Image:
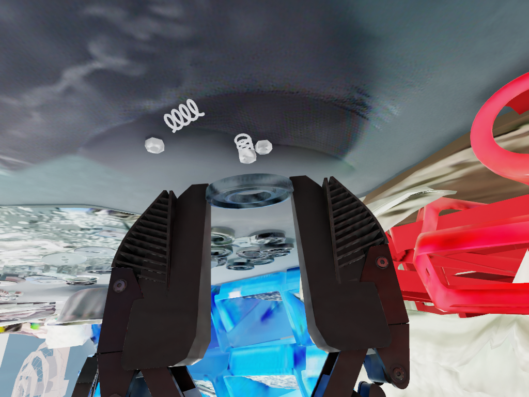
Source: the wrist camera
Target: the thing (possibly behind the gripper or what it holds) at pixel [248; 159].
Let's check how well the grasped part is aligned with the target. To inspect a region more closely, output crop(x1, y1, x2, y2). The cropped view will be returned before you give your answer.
crop(160, 110, 300, 250)
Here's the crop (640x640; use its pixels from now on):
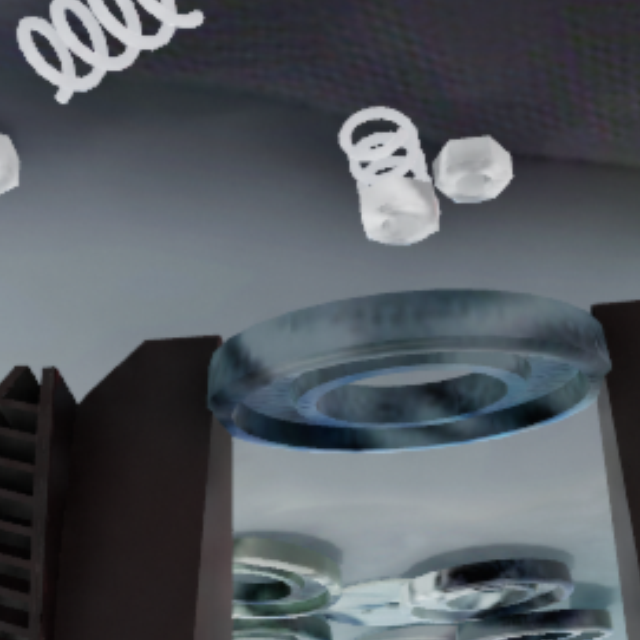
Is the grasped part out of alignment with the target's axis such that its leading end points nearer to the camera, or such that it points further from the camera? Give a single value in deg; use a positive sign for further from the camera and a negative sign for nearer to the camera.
-9.9
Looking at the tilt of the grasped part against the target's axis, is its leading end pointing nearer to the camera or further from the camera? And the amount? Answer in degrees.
9.9° nearer
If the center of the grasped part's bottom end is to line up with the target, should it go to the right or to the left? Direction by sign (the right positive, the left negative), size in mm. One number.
+0.5
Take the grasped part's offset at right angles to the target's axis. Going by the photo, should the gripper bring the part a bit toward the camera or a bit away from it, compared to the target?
A bit toward the camera, 2.4 mm.
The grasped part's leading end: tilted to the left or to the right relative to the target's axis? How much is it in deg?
0.8° left
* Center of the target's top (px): (402, 226)
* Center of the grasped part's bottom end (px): (408, 358)
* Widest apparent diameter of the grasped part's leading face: 396 px
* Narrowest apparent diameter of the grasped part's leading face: 118 px
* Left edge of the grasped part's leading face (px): (210, 376)
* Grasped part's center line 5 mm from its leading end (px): (412, 398)
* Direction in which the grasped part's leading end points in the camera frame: [-0.10, -0.96, 0.25]
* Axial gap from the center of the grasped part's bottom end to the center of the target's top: 17.2 mm
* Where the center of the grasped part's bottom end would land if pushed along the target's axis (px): (399, 237)
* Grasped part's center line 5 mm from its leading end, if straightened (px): (411, 396)
